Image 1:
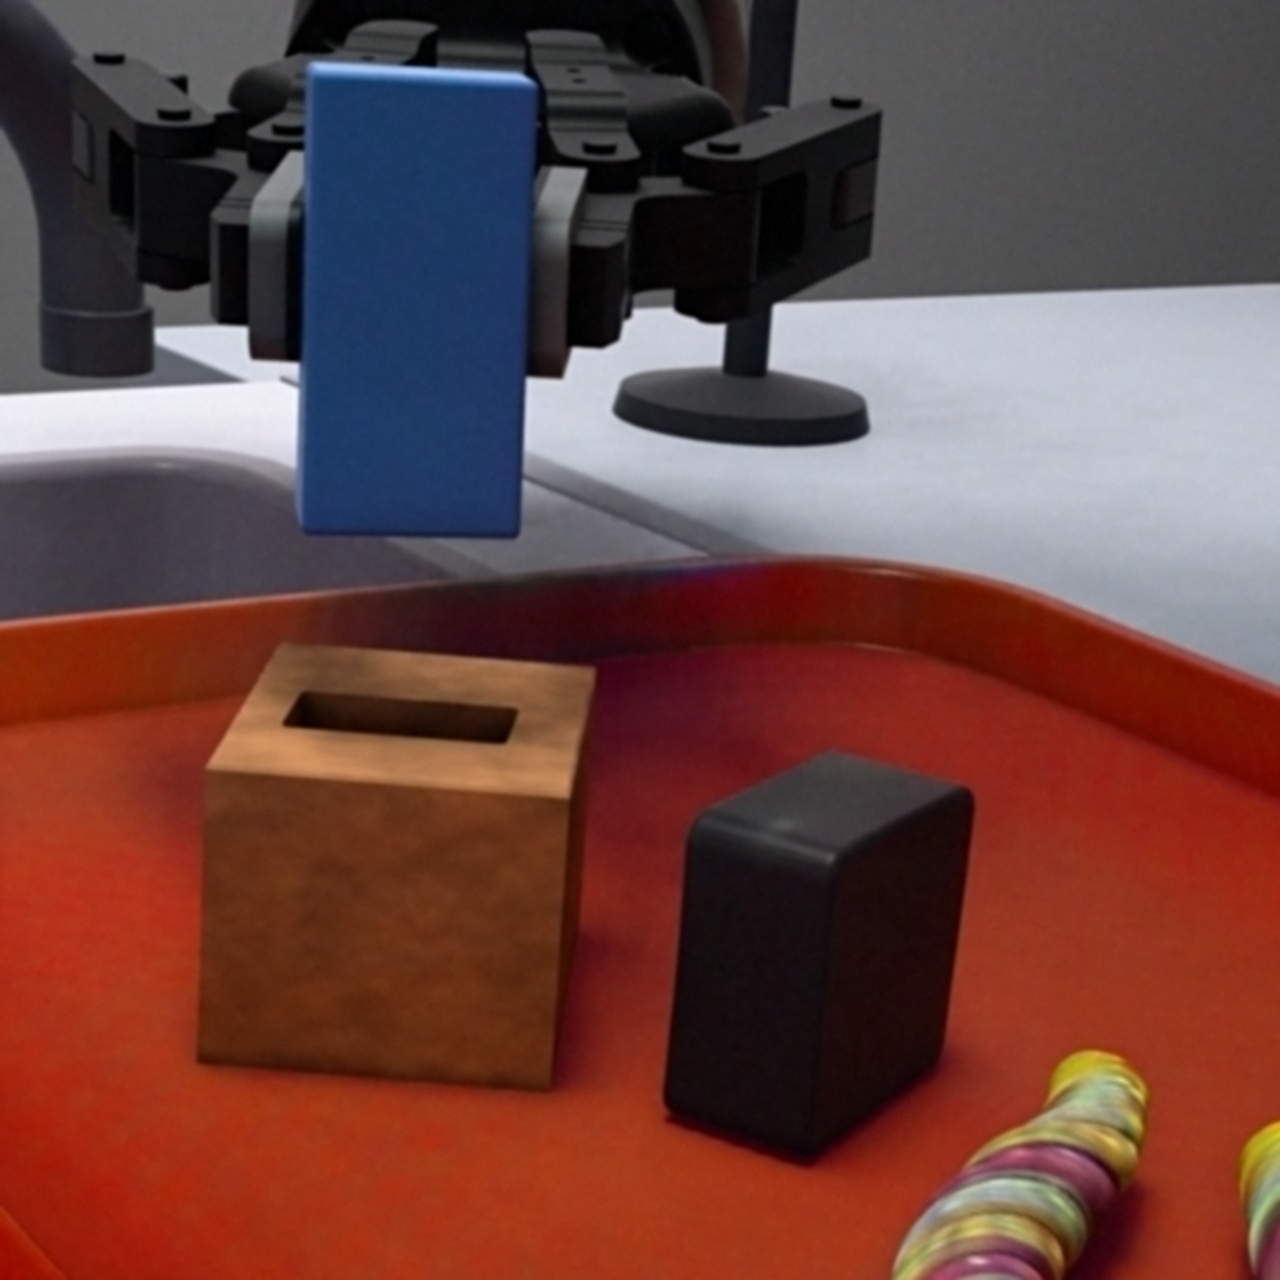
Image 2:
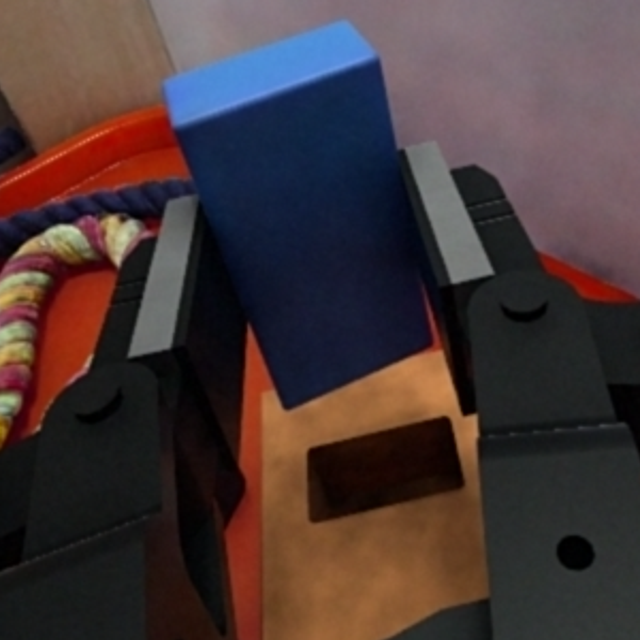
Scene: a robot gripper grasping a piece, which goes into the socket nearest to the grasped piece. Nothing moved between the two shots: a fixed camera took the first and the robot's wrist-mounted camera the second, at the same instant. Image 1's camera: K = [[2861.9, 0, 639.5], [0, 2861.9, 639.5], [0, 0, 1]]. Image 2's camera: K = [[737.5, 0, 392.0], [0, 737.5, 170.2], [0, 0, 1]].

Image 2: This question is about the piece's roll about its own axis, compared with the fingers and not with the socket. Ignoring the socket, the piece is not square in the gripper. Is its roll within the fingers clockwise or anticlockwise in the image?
Anticlockwise
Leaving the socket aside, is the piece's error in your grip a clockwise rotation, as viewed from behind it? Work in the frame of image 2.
No
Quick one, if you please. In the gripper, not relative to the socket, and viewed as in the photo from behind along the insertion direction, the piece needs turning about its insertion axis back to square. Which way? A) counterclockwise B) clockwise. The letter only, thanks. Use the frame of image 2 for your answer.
B
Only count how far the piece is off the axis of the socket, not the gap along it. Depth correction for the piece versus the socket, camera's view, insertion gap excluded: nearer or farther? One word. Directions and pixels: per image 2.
nearer
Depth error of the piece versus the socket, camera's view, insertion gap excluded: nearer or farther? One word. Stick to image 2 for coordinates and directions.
farther
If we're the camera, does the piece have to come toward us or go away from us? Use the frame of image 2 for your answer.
toward us
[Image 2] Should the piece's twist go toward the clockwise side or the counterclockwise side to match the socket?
clockwise
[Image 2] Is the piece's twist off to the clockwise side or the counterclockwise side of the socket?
counterclockwise
